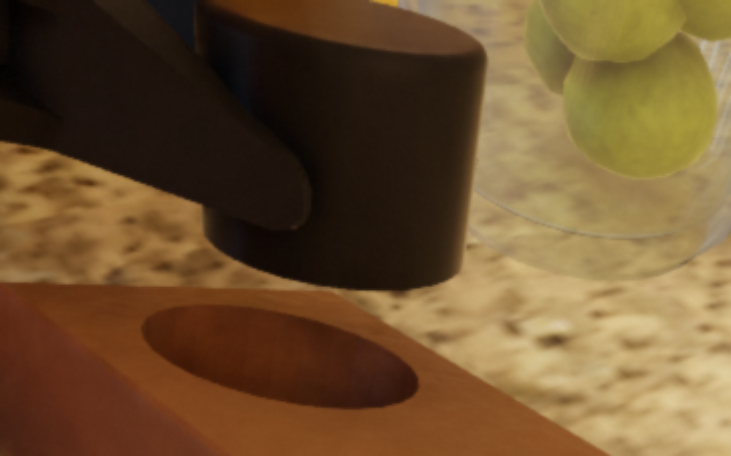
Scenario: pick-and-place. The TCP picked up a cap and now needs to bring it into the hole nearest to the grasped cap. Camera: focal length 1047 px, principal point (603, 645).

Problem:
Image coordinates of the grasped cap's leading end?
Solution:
(337, 240)
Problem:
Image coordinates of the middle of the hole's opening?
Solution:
(286, 353)
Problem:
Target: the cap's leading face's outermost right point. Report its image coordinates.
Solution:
(464, 258)
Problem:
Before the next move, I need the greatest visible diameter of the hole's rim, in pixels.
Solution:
281 px
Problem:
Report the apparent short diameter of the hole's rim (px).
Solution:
87 px
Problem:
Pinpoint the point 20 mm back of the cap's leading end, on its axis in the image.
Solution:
(345, 58)
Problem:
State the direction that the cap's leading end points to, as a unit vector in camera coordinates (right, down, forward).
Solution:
[-0.20, 0.77, 0.61]
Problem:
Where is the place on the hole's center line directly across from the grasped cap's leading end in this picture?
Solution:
(302, 238)
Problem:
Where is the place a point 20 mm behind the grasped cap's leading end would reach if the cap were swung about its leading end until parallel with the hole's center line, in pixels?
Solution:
(364, 60)
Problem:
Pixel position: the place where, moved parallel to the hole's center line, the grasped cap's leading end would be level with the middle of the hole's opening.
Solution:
(320, 351)
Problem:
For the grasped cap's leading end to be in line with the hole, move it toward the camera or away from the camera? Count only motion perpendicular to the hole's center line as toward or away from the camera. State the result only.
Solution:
toward
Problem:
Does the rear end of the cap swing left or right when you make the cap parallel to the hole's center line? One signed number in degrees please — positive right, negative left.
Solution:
6.0
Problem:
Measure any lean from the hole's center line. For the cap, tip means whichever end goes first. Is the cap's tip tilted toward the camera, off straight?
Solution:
No.
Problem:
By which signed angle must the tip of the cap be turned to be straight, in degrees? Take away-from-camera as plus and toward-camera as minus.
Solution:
-6.4°
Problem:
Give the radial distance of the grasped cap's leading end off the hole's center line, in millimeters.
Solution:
5 mm
